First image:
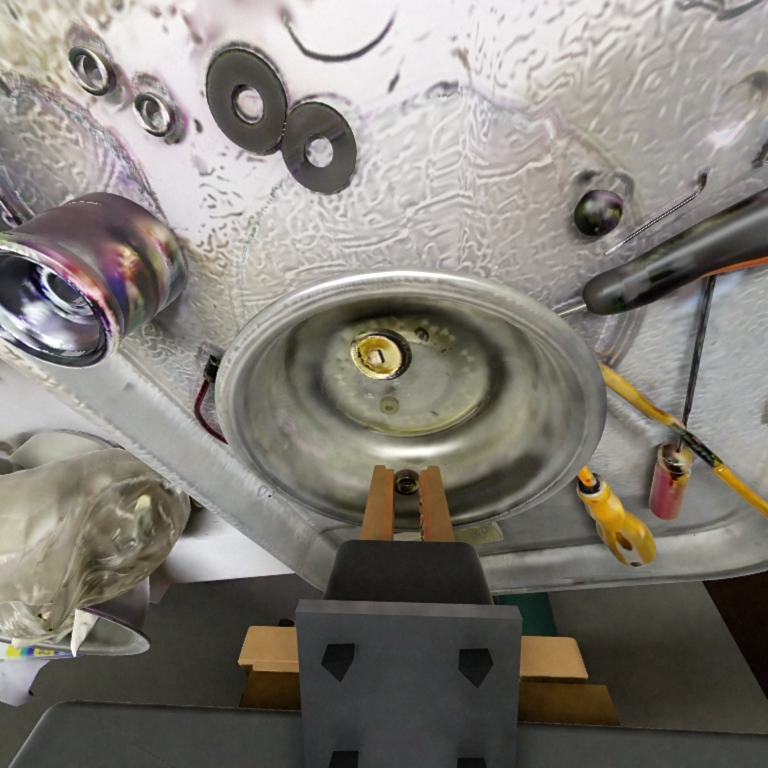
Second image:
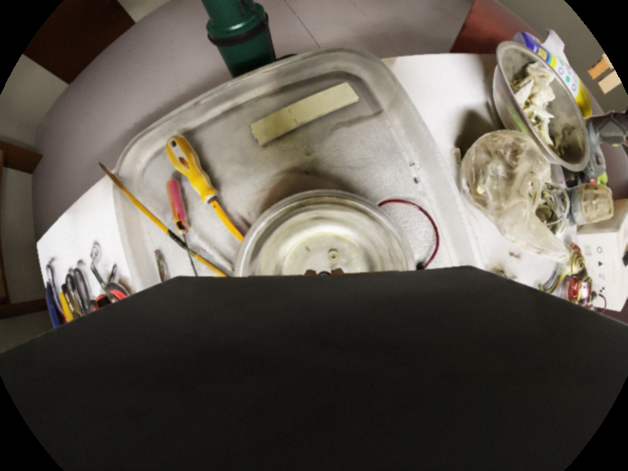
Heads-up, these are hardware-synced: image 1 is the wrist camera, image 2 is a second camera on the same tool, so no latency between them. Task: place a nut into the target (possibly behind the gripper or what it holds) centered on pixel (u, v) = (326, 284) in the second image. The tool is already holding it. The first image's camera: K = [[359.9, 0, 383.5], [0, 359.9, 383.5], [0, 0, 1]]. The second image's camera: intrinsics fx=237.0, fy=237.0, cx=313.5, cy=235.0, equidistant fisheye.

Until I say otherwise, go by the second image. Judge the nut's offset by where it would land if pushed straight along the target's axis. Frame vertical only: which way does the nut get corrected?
Toward the bottom
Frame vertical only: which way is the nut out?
Toward the top
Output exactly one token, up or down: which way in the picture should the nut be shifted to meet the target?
down
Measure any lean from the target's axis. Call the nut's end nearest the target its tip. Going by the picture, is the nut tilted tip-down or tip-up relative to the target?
tip-up
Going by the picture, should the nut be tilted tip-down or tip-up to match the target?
tip-down
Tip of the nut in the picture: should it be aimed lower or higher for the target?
lower
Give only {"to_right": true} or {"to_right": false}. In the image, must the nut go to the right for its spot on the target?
{"to_right": true}
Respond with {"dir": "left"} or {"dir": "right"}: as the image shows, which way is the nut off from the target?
{"dir": "left"}
